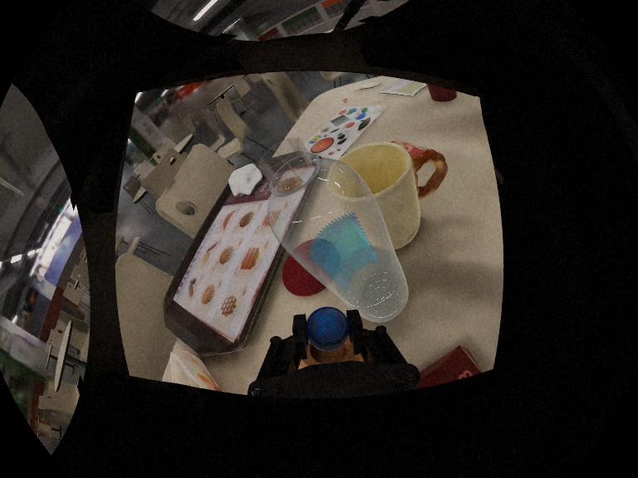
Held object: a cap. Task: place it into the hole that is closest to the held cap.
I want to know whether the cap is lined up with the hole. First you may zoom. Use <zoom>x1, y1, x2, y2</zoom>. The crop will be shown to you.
<zoom>250, 290, 350, 390</zoom>
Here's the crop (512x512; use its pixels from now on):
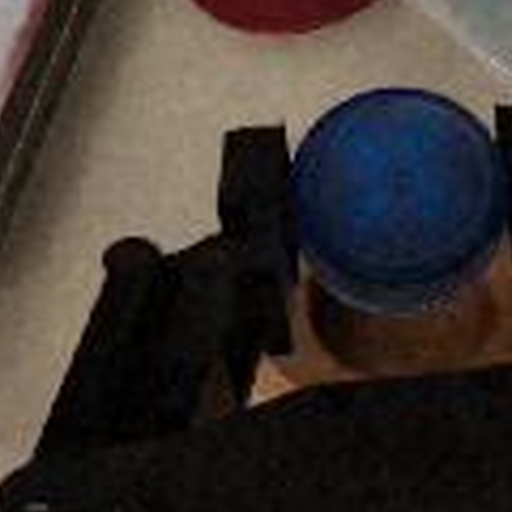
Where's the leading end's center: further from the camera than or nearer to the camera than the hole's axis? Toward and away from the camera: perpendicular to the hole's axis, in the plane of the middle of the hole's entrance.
further
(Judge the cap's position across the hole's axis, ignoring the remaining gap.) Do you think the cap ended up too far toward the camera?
No
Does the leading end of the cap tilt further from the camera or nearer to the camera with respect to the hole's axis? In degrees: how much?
further, 7.2°
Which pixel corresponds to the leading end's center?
[399, 219]
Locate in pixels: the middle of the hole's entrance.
[402, 295]
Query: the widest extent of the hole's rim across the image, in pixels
195 px
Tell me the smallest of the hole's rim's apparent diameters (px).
170 px
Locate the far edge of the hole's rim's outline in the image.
[400, 213]
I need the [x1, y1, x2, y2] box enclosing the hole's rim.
[305, 212, 500, 384]
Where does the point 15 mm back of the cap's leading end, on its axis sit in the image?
[397, 184]
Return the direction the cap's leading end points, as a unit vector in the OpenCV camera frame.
[0.05, 0.68, 0.74]
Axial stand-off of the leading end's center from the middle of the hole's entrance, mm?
25 mm
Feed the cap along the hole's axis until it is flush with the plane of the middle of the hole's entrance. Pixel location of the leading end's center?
[401, 284]
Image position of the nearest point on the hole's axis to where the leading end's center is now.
[400, 231]
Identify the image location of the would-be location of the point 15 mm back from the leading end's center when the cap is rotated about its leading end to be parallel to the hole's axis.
[397, 172]
